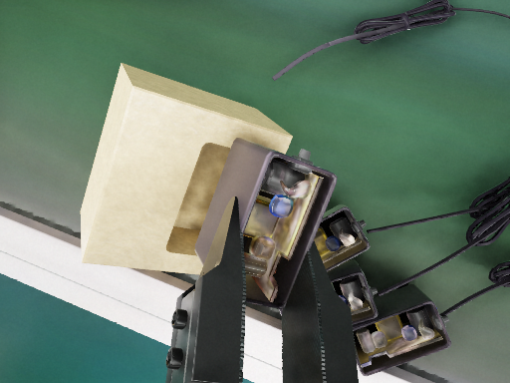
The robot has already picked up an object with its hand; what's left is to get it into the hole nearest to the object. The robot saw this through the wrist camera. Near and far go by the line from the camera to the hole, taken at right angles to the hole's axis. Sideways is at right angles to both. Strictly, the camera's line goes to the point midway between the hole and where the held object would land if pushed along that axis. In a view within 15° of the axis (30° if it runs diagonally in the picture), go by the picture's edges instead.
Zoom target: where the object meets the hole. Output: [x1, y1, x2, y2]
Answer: [60, 80, 350, 370]
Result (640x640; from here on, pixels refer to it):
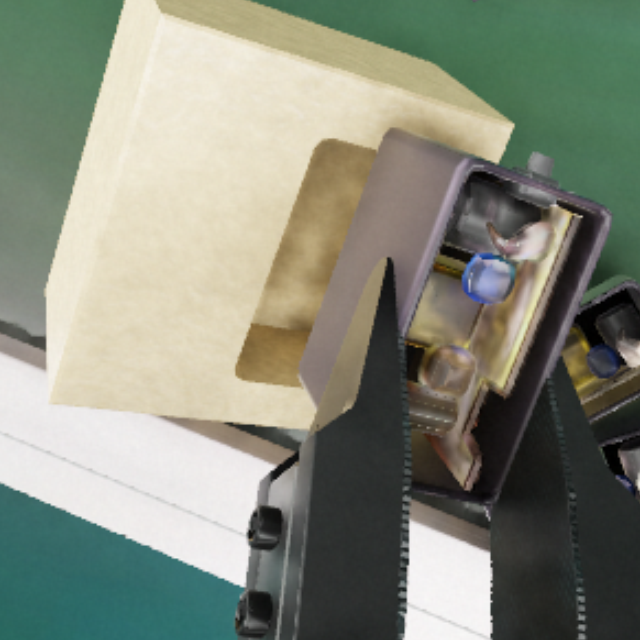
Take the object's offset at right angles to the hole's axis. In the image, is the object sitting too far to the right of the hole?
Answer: Yes
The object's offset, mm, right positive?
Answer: 10.0 mm
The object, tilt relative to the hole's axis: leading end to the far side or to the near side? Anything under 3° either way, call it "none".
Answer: far side
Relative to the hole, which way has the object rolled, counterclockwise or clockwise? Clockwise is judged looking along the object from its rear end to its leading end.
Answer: clockwise
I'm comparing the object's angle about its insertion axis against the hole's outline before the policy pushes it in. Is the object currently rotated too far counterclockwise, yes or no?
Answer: No.
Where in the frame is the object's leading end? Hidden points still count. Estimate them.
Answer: [402, 271]
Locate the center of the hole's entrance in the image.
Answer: [342, 276]
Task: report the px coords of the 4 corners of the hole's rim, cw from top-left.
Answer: [319, 134], [455, 171], [361, 395], [230, 379]
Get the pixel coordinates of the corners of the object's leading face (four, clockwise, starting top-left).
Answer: [385, 121], [510, 168], [417, 407], [291, 377]
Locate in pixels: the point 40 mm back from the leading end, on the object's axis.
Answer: [484, 342]
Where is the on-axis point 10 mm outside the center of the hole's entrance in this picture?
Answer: [357, 301]
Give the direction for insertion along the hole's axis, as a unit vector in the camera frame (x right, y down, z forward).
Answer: [-0.36, -0.44, 0.82]
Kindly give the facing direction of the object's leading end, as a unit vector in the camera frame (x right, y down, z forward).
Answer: [-0.33, -0.23, 0.92]
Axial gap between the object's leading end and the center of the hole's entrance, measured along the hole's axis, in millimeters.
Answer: 8.6 mm
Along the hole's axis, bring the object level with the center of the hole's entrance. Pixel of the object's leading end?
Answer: [387, 250]
